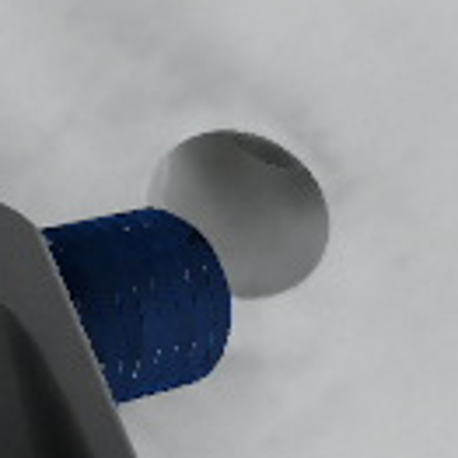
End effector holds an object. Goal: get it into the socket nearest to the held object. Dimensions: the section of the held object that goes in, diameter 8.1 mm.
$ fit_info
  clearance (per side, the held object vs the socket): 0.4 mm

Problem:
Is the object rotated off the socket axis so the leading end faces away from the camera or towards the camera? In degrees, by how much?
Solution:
Away, 7°
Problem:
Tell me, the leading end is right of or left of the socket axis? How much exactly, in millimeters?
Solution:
Left, 1.7 mm
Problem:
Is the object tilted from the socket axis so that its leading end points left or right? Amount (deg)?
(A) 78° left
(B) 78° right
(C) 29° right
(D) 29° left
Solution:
C
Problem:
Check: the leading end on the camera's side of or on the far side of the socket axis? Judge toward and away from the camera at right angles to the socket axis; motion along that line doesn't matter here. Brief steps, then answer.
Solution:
Leading end at [160, 297], socket at [236, 216]
Gap along the axis ≈ 11.1 mm
Pushed straight in, it lands at [212, 183]
Its miss has a component of 20.3 px towards the camera
Scale that way ≈ 17.88 px/mm
Offset = 20.3 / 17.88 = 1.1 mm
So: Camera's side
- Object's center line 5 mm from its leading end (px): [91, 313]
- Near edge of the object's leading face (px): [198, 223]
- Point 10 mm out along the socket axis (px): [190, 321]
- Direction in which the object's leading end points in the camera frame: [0.66, 0.02, 0.75]
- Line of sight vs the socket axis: 31°
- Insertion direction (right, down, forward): [0.29, -0.30, 0.91]
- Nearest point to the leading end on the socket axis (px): [185, 332]
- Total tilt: 30°
